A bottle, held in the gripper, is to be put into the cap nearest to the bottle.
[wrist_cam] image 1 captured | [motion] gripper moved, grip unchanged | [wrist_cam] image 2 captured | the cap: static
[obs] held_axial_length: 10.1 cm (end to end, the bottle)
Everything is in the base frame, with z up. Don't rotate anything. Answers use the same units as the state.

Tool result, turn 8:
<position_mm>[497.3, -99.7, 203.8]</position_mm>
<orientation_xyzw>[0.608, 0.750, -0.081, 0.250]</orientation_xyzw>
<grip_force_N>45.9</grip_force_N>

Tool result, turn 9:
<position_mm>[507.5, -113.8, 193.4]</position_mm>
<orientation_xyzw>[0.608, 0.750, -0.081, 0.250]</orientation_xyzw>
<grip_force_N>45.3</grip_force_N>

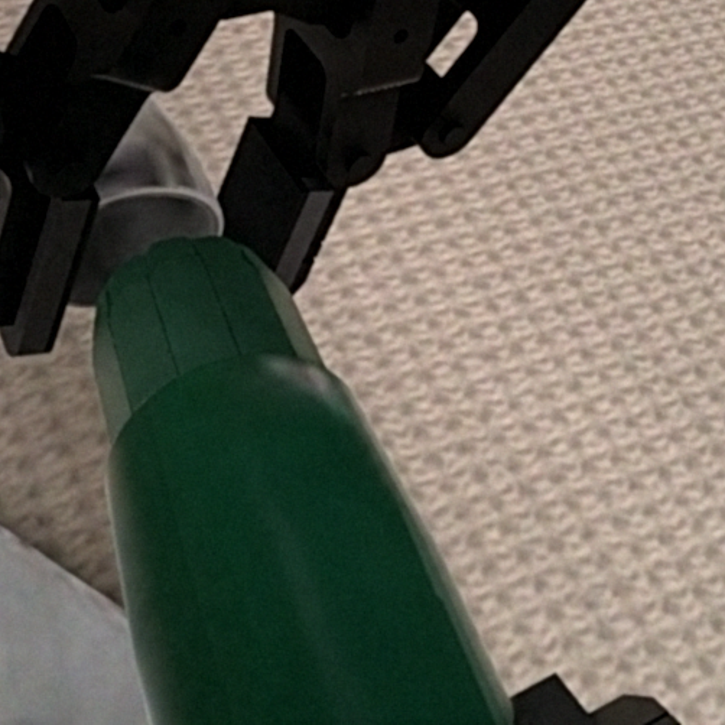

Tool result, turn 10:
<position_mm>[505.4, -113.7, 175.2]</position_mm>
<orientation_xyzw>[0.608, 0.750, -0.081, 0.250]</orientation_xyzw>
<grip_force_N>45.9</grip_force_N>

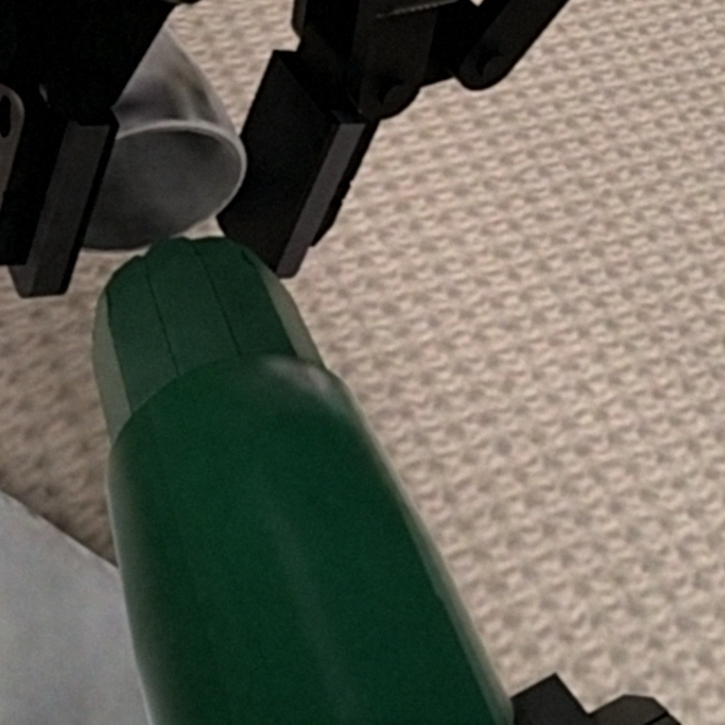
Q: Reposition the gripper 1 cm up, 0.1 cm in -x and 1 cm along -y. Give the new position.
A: [504.4, -123.7, 185.2]
